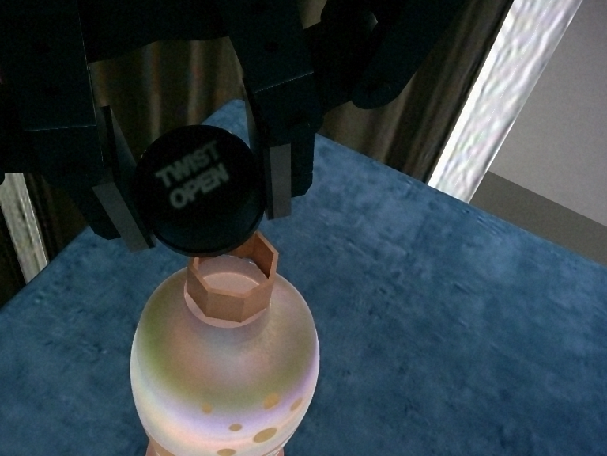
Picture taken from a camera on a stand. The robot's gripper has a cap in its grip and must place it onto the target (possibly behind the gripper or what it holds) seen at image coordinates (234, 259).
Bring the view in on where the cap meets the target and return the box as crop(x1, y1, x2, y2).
crop(60, 100, 290, 330)
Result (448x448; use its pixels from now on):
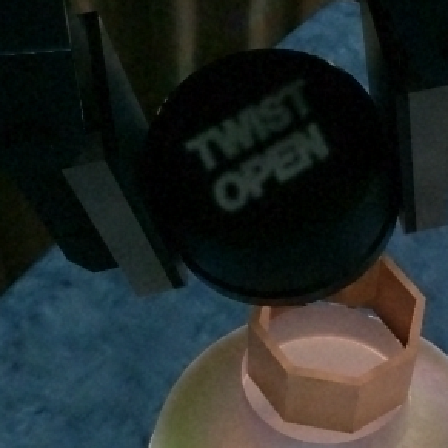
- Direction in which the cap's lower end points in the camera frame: [-0.01, 0.44, 0.90]
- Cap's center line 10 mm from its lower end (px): [274, 166]
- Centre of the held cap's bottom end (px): [284, 202]
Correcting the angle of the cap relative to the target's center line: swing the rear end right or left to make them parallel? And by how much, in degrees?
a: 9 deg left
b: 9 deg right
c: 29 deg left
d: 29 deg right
b
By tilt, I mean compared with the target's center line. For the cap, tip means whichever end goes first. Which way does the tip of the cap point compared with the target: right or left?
Right
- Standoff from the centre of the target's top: 16.9 mm
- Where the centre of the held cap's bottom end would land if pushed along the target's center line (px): [279, 275]
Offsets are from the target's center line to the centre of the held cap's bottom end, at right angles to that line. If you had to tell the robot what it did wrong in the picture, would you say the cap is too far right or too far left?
I'd say it's too far left.
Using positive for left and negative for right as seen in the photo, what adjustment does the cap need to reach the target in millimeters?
-9.5 mm
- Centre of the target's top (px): [339, 310]
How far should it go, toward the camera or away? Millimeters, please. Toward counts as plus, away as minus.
+5.7 mm
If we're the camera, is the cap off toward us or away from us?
away from us
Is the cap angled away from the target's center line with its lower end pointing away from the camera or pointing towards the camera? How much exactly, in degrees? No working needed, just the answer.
14 deg away
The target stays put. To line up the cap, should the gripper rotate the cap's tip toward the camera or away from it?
Rotate the tip 14° toward the camera.
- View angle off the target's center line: 37 deg
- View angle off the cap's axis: 30 deg
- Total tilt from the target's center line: 16 deg
